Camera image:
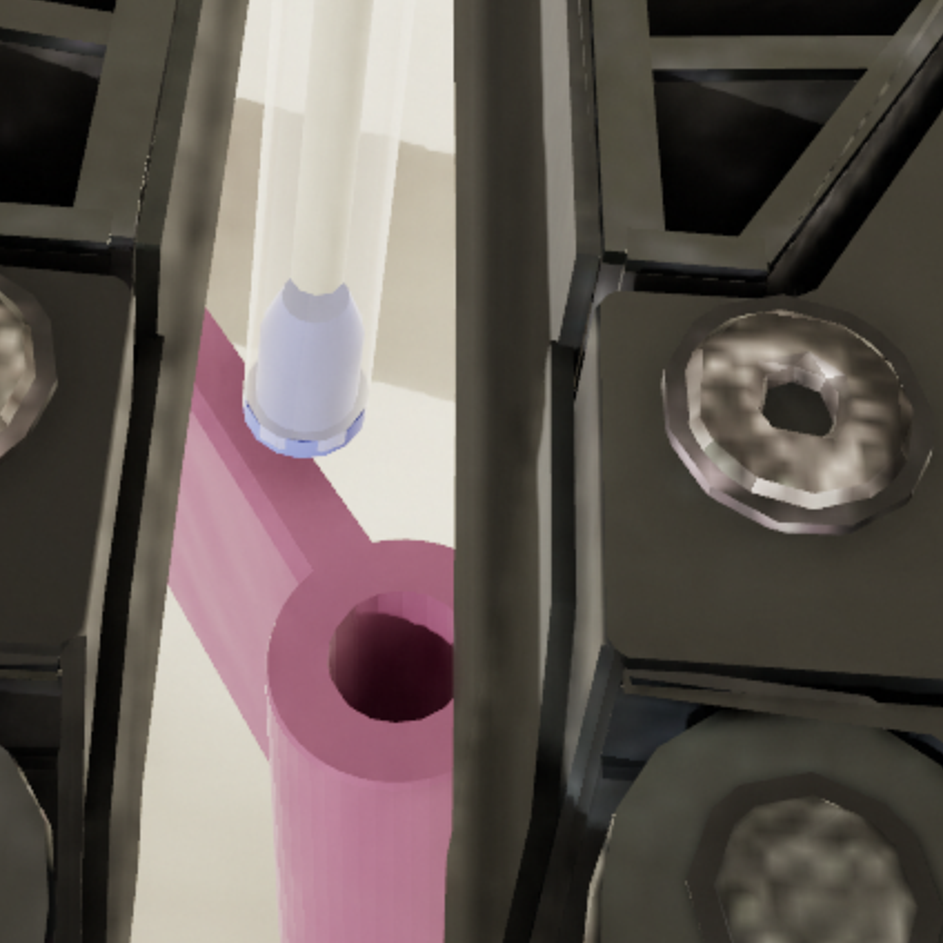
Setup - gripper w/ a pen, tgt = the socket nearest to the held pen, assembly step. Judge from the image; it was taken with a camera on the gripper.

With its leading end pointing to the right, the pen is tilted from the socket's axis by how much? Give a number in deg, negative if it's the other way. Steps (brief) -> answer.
Leading end at (304, 415)
20 mm back along its center line: (325, 190)
If it were straight, that would be at (296, 188)
The difference has a component of 29.5 px to the right
At about 17.74 px/mm, that's 29.5 / 17.74 = 1.7 mm
Its tail end leans asin(1.7 / 20) = 5° that way, so its leading end points to the left
Final answer: -5
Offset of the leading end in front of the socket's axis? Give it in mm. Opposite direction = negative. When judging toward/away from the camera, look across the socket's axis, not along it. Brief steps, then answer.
Leading end at (304, 415), socket at (399, 655)
Gap along the axis ≈ 13.7 mm
Pushed straight in, it lands at (309, 552)
Its miss has a component of 107.2 px away from the viewer
Scale that way ≈ 14.31 px/mm
Offset = 107.2 / 14.31 = 7.5 mm
Final answer: -7.5
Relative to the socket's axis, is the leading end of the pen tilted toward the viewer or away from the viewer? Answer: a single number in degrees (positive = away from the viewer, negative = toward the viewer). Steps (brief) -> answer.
Leading end at (304, 415)
20 mm back along its center line: (325, 190)
If it were straight, that would be at (296, 188)
The difference has a component of 2.3 px toward the viewer
At about 13.42 px/mm, that's 2.3 / 13.42 = 0.2 mm
Its tail end leans asin(0.2 / 20) = 1° that way, so its leading end points away from the viewer
Final answer: 1
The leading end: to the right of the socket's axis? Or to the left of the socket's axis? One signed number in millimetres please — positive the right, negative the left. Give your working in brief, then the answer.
Leading end at (304, 415), socket at (399, 655)
Gap along the axis ≈ 13.7 mm
Pushed straight in, it lands at (309, 552)
Its miss has a component of 88.7 px to the left
Scale that way ≈ 15.92 px/mm
Offset = 88.7 / 15.92 = 5.6 mm
Final answer: -5.6
